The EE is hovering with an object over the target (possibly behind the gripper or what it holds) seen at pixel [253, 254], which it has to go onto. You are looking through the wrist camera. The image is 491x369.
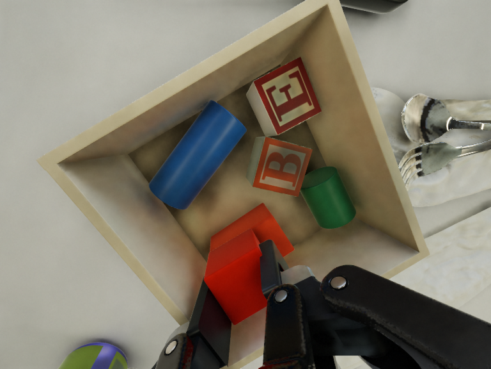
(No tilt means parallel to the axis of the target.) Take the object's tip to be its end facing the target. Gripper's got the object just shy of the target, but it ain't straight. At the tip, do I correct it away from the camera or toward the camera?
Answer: Toward
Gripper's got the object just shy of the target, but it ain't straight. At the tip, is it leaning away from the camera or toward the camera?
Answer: Away
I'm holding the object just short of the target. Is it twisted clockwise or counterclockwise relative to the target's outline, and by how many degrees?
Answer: Clockwise, 4 degrees.
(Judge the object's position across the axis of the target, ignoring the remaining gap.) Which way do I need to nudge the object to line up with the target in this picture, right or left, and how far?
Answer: Right, 8 mm
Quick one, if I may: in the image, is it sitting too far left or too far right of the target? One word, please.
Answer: left
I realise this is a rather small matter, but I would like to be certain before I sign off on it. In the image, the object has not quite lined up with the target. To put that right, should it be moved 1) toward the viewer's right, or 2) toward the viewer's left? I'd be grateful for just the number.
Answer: 1
